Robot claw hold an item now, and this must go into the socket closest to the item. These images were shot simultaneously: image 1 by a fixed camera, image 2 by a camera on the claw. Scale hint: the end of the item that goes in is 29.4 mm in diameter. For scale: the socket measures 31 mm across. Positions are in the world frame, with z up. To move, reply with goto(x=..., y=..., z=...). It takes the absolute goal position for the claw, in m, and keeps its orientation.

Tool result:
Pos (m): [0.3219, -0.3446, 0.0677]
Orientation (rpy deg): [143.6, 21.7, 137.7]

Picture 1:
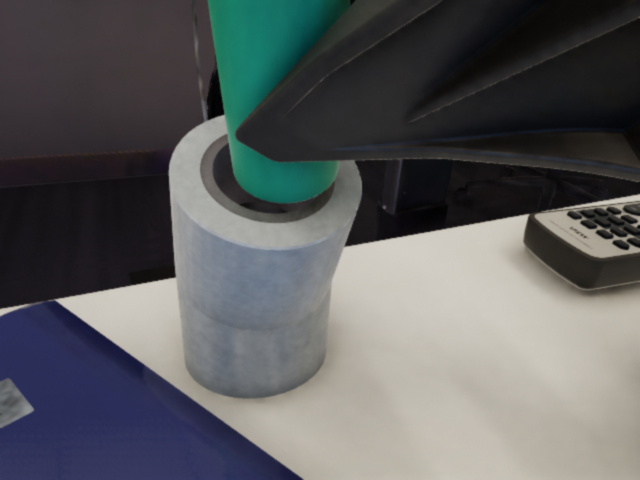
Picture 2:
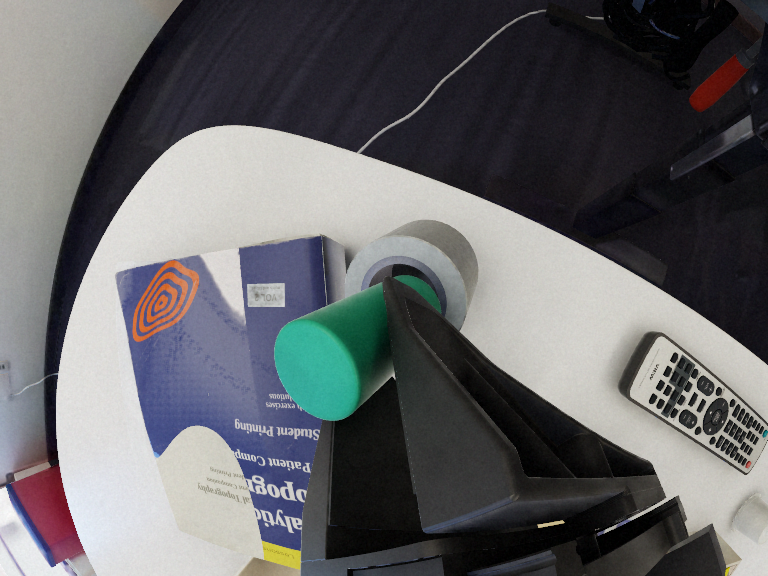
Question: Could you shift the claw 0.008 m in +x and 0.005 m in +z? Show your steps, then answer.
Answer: Now at [0.3219, -0.3446, 0.0677]
Move by [0.0080, 0.0000, 0.0050]
x: 0.3219 + 0.0080 = 0.3299
y: -0.3446 + 0.0000 = -0.3446
z: 0.0677 + 0.0050 = 0.0727
Final answer: goto(x=0.3299, y=-0.3446, z=0.0727)
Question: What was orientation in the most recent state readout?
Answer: [143.6, 21.7, 137.7]
